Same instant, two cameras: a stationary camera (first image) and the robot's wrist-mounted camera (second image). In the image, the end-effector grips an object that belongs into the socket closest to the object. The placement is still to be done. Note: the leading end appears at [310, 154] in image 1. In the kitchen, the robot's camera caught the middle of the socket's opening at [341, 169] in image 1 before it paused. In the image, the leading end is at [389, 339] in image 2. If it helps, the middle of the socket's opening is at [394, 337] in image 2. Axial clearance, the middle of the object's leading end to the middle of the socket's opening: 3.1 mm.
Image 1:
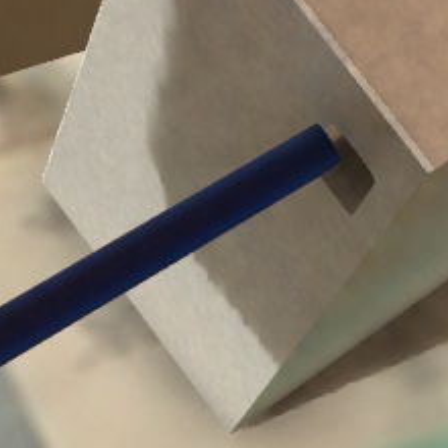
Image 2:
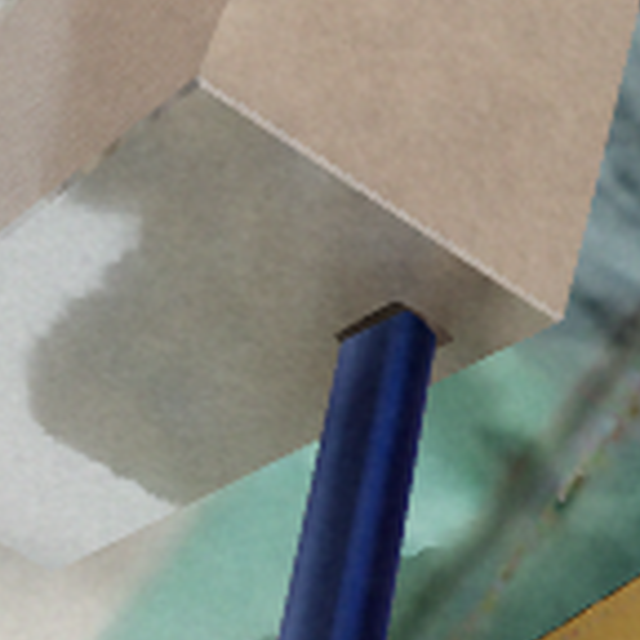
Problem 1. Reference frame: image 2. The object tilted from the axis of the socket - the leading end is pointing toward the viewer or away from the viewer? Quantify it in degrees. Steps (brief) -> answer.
If it were straight, the object would be seen about 59° from end-on
It's seen about 47° from end-on
Its rear end leans 59 - 47 = 12° toward the viewer, so its leading end points away from the viewer
Answer: away, 12°

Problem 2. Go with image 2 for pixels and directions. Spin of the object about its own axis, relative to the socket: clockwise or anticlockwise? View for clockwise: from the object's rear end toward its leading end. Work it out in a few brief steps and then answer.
Across its leading end, its midline runs from [373, 324] to [405, 353]
Matched to the socket, that would run from [370, 326] to [409, 351]
So it's rolled about 11° clockwise
Answer: clockwise

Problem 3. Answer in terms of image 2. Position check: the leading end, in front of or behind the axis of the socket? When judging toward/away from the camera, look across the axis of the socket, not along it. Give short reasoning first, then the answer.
Image 2: leading end at [389, 339], socket at [394, 337]
Image 1: leading end at [310, 154], socket at [341, 169]
Let g be the gap along the axis, d the offset away from image 2's camera, and s the offset to the right in image 2
s ≈ -0.3 mm
In image 2 it looks 0.3 mm out along the axis: 0.86 g + 0.52 d = 0.3
In image 1 it looks -2.8 mm across the axis (down is positive): 0.57 d + 0.82 s = -2.8
Solving: g = 3.1 mm, d = -4.5 mm
Answer: in front
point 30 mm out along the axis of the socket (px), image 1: [89, 342]
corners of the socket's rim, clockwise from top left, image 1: [331, 119], [378, 179], [351, 217], [306, 159]
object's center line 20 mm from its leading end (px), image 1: [148, 248]
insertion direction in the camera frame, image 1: [0.79, -0.53, 0.31]
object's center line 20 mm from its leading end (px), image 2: [357, 511]
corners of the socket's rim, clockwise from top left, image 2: [330, 336], [399, 298], [459, 337], [389, 373]
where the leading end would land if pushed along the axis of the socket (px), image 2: [398, 311]
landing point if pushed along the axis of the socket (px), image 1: [335, 136]

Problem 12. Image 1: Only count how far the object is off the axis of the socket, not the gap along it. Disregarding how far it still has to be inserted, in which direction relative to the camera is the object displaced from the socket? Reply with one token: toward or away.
toward
